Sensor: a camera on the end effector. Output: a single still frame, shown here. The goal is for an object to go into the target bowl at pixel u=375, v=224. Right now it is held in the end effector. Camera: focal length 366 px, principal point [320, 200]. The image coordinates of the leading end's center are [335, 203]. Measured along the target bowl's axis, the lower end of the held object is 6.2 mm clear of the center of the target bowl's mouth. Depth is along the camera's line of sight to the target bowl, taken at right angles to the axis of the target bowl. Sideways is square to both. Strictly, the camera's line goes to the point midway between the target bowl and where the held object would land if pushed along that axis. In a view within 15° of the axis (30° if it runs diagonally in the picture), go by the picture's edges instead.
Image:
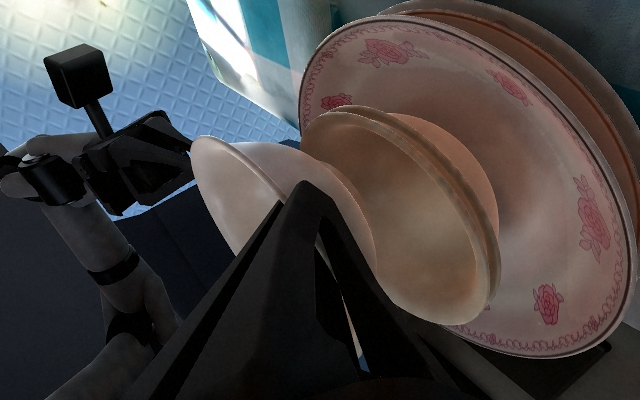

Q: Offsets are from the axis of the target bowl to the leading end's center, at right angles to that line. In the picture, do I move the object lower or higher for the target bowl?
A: Move it lower in the picture.

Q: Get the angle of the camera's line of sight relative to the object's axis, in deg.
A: 62 deg

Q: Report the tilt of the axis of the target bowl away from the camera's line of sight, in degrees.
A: 63 deg

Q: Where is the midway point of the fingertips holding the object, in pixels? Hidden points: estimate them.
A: [307, 196]

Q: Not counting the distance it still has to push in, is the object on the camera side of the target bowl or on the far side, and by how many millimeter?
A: On the far side, 8.9 mm.

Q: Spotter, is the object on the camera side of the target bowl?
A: No

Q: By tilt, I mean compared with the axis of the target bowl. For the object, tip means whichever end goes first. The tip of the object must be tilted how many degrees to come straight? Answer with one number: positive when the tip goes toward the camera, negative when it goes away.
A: +3°

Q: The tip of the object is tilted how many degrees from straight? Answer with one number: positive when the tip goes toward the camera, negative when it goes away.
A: -3°

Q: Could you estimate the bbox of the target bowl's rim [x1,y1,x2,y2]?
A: [304, 121, 478, 316]

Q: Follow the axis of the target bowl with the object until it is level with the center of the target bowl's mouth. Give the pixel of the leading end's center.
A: [344, 196]

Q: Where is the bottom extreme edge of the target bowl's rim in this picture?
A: [447, 317]
